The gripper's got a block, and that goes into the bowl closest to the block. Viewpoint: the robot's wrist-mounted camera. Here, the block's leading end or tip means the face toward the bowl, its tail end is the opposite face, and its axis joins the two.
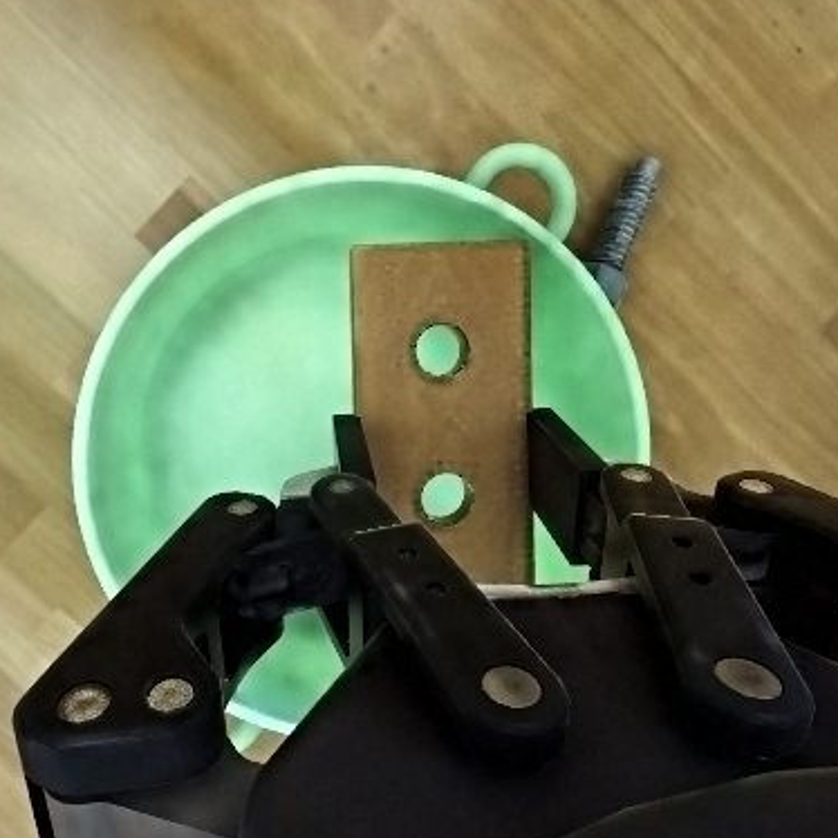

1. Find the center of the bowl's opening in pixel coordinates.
(369, 465)
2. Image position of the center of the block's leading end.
(436, 424)
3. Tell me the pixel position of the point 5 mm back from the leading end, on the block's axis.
(440, 425)
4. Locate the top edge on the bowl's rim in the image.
(372, 179)
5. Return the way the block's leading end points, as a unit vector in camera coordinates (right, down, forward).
[0.01, -0.05, 1.00]
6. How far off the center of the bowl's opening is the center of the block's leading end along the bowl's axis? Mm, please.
Unclear from nearly end-on: probably 2 to 21 mm. A side view would help.
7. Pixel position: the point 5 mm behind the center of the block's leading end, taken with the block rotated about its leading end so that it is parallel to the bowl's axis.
(442, 426)
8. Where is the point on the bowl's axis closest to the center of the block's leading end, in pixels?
(373, 469)
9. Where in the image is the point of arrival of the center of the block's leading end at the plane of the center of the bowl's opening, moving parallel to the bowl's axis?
(431, 421)
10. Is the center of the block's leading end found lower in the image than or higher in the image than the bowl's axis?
higher
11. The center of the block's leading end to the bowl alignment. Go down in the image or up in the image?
down
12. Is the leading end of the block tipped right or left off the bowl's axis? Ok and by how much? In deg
right, 4°
